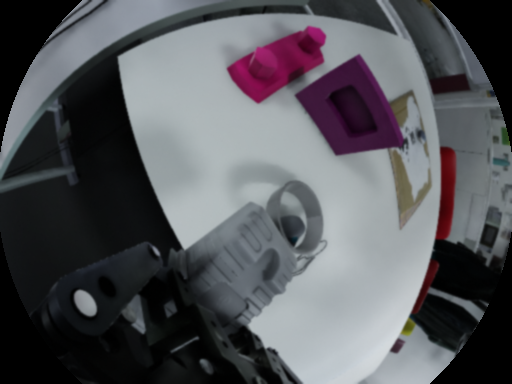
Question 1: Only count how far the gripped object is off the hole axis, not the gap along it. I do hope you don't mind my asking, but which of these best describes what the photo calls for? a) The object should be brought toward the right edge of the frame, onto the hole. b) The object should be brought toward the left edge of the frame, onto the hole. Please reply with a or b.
b
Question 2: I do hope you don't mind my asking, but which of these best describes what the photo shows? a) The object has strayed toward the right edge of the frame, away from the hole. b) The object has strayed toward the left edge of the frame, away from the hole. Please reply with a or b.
a
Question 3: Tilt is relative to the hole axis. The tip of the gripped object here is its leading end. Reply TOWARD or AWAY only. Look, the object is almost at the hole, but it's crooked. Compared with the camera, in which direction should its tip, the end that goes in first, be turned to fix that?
TOWARD
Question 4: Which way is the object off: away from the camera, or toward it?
away
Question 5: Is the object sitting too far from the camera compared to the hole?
Yes
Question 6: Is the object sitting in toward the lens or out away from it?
out
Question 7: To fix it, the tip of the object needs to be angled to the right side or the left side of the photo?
It needs to be angled to the left side.
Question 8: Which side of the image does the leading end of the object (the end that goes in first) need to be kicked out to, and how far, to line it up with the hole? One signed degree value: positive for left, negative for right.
8°
